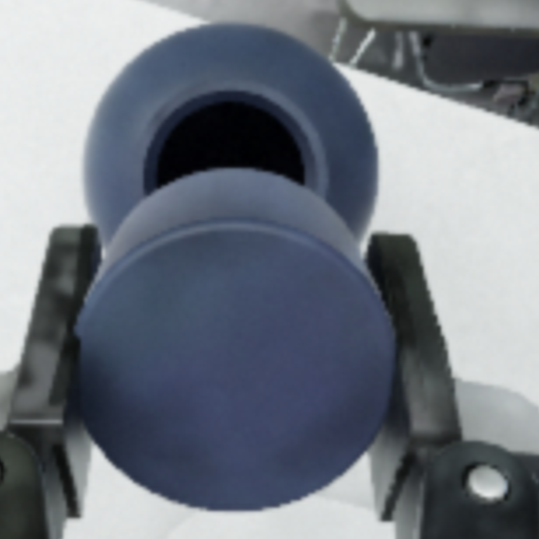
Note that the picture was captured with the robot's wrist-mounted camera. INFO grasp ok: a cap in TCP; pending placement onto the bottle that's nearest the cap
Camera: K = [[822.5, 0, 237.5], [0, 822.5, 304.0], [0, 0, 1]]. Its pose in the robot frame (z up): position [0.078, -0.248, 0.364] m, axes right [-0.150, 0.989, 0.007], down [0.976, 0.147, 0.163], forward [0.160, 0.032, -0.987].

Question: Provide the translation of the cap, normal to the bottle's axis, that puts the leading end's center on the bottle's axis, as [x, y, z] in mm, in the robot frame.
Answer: [-17.9, -3.3, 0.0]
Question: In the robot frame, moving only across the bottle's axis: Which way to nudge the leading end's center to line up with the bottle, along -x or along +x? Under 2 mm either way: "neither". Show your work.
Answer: Move right ≈ -0.6 mm, along [-0.15, 0.99, 0.00]
Move toward the bottom of the picture ≈ -18.2 mm, along [0.99, 0.15, 0.00]
x: -0.6 × -0.15 + -18.2 × 0.99 = -17.9 mm
Answer: -x
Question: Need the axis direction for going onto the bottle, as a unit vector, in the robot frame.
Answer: [0.00, 0.00, -1.00]
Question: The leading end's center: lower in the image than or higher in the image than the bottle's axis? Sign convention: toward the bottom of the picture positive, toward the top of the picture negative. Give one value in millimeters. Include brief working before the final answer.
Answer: Leading end at (233, 297), bottle at (230, 179)
Gap along the axis ≈ 25.4 mm
Pushed straight on, it lands at (233, 276)
Its miss has a component of 97.2 px toward the bottom of the picture
Scale that way ≈ 5.33 px/mm
Offset = 97.2 / 5.33 = 18.2 mm
Answer: 18.2
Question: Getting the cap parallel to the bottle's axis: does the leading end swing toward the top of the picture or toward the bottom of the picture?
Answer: down
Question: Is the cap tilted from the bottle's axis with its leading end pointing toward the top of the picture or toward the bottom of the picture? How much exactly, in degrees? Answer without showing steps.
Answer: up, 13°
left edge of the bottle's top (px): (131, 179)
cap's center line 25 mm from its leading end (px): (233, 368)
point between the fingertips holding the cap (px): (234, 264)
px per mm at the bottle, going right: 5.4
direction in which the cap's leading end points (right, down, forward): [-0.01, -0.38, 0.92]
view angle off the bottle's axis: 1°
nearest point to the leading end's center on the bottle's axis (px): (229, 181)
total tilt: 13°
